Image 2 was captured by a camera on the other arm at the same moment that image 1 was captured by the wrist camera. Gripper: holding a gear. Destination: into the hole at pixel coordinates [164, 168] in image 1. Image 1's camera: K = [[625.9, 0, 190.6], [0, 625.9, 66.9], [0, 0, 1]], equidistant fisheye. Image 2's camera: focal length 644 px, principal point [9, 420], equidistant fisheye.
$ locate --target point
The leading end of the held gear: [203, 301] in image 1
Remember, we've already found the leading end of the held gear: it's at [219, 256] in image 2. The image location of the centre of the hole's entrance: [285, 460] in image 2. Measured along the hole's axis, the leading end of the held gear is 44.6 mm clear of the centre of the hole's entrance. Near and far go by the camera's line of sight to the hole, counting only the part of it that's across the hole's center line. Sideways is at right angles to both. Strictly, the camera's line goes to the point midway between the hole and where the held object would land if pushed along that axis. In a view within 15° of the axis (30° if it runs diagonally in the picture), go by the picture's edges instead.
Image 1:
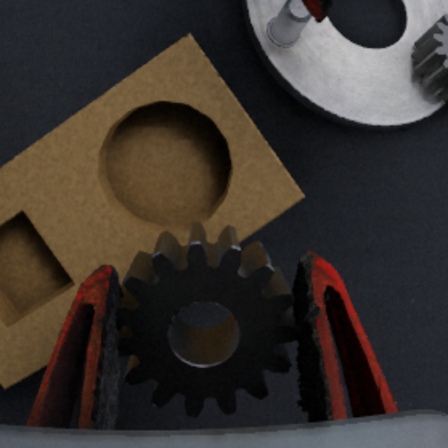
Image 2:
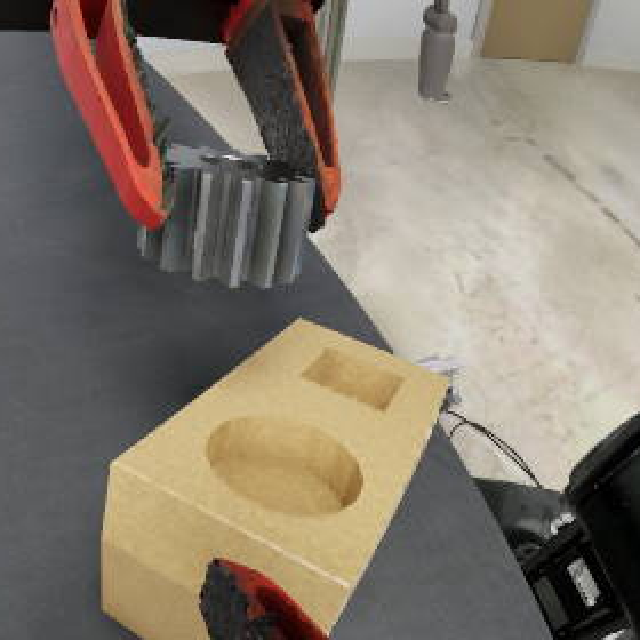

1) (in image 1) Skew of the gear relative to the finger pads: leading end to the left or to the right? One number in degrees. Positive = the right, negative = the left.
0
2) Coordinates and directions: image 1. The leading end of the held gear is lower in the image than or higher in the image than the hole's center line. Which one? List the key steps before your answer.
Leading end at [203, 301], hole at [164, 168]
Gap along the axis ≈ 44.6 mm
Pushed straight in, it lands at [205, 259]
Its miss has a component of 90.9 px toward the bottom of the picture
Scale that way ≈ 3.03 px/mm
Offset = 90.9 / 3.03 = 30.0 mm
=> Lower
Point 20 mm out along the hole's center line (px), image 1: [159, 175]
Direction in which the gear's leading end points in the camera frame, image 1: [0.02, 0.07, 1.00]
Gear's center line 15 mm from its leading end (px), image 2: [226, 200]
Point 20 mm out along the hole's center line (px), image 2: [304, 395]
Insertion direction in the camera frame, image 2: [0.00, 0.83, 0.55]
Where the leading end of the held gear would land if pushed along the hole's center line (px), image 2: [195, 404]
